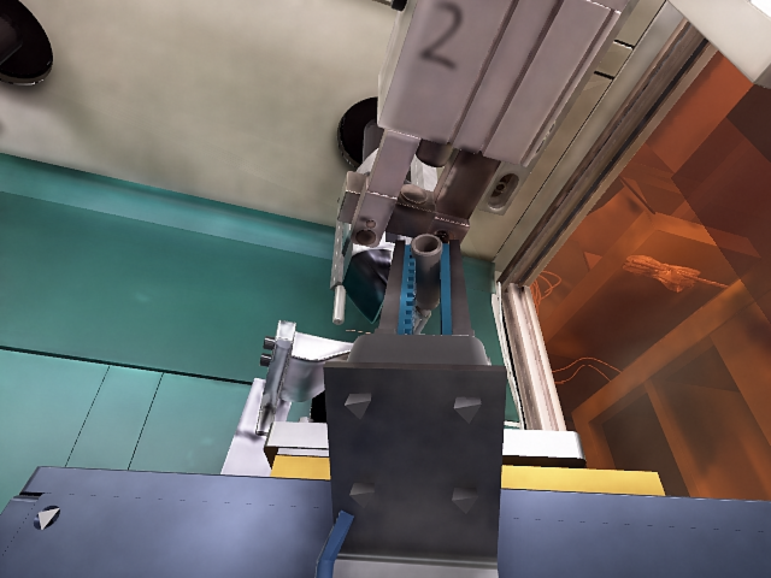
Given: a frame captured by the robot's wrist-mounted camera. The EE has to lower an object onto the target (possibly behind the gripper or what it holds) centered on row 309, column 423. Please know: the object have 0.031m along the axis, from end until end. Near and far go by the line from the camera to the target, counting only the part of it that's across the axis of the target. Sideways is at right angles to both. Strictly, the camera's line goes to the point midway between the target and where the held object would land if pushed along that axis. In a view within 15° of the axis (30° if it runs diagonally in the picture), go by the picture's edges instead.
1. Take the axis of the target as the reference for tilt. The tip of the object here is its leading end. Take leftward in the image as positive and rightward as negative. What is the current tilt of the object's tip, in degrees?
-20°

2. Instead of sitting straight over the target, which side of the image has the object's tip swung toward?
Right
